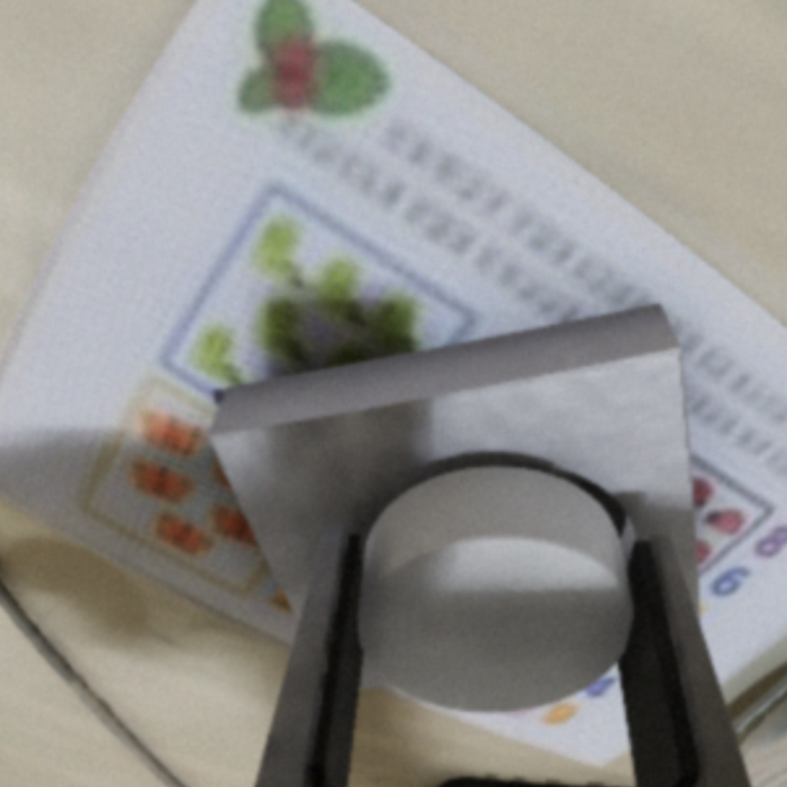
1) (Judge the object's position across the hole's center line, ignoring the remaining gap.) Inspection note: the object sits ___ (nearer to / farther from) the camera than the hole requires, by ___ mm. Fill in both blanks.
Nearer to, 5.1 mm

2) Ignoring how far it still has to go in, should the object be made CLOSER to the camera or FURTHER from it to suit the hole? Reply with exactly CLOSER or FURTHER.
FURTHER

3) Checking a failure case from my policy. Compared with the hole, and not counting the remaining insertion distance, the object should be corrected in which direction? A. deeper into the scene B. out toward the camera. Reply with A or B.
A

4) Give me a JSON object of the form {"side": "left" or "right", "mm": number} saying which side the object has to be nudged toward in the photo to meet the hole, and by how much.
{"side": "right", "mm": 3.5}

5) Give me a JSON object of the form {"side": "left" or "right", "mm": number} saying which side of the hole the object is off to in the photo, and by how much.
{"side": "left", "mm": 3.5}

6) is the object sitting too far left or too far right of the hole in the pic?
too far left
